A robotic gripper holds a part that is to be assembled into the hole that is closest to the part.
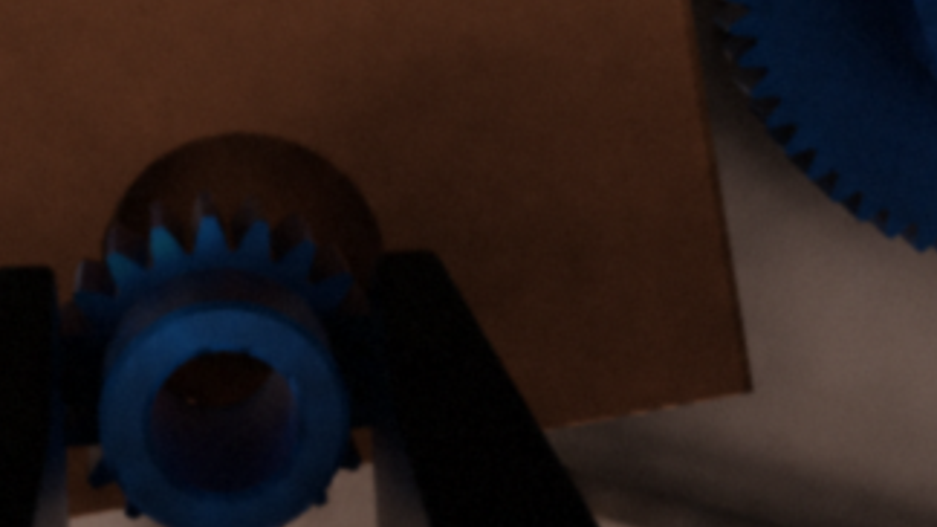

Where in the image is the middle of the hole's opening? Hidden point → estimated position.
(242, 273)
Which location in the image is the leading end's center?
(214, 344)
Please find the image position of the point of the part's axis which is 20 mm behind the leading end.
(224, 421)
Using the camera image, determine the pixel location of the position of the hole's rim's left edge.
(99, 271)
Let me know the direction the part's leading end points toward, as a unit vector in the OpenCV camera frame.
[-0.02, -0.23, 0.97]
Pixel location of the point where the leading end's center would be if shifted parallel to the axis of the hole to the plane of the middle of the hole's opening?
(239, 243)
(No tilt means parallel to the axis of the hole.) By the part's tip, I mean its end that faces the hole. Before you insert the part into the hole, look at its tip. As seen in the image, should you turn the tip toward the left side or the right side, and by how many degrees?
The right side, 6 degrees
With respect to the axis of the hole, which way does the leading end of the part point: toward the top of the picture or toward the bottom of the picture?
Down
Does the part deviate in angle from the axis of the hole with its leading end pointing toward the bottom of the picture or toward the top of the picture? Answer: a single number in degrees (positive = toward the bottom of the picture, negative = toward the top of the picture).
+2
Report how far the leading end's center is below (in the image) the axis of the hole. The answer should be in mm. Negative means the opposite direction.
-3
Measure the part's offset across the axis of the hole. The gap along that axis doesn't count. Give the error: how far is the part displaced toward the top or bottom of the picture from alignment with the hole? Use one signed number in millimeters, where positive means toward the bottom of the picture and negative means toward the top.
-3 mm
